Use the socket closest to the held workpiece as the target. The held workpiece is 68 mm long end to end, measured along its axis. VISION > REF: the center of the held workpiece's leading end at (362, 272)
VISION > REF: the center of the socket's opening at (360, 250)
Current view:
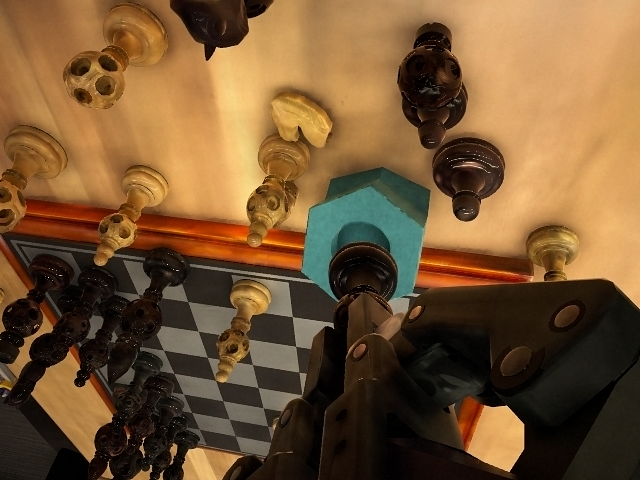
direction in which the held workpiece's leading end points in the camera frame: [0.07, -0.34, 0.94]
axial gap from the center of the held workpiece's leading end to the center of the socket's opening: 47.7 mm

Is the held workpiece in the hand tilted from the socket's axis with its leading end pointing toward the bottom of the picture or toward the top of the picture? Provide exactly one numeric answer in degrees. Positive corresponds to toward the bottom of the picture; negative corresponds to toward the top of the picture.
-8.3

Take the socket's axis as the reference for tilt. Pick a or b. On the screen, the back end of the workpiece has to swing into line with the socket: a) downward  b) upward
b

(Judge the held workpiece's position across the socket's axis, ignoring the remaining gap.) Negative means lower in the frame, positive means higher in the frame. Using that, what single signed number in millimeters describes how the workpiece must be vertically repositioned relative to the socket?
-1.6 mm

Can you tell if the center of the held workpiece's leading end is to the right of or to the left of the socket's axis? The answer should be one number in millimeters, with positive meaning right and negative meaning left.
9.0

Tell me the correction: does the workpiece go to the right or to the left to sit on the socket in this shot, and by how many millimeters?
To the left, 9.0 millimeters

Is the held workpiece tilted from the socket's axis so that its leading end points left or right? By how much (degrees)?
left, 9.4 deg

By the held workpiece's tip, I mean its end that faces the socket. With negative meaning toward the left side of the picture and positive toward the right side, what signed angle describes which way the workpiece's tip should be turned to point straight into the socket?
+9.4°
